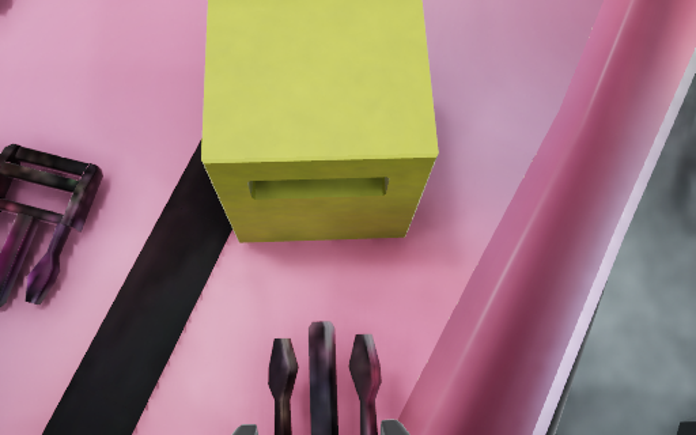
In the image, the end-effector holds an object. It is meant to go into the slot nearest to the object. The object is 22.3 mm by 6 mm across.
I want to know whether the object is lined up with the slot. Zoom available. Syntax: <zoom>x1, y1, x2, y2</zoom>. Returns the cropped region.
<zoom>20, 15, 440, 435</zoom>
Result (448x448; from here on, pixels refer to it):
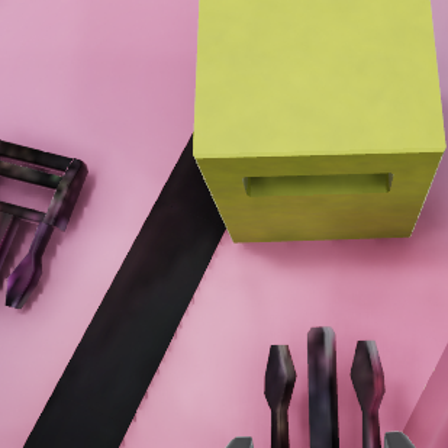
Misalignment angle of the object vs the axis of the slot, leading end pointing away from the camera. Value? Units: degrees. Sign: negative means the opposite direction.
-7
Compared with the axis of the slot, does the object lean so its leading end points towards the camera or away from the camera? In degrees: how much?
towards, 7°
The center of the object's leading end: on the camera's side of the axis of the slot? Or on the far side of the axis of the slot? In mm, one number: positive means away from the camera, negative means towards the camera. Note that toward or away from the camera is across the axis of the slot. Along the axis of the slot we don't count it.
7.7
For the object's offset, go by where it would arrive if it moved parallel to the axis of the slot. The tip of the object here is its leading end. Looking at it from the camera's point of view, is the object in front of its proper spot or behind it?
behind
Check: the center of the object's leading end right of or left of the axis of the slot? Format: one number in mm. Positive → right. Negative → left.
-0.3
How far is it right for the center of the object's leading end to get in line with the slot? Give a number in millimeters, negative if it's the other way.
0.3
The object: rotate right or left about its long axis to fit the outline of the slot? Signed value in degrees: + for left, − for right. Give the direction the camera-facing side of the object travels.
-27
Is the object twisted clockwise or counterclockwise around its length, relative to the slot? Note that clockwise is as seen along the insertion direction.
counterclockwise
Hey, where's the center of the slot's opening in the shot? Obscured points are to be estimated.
(318, 185)
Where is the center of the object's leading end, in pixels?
(321, 327)
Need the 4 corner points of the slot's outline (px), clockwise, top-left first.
(241, 177), (394, 172), (389, 192), (247, 196)
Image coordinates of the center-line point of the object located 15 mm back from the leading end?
(323, 419)
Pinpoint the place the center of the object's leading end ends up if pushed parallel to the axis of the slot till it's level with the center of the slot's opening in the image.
(317, 201)
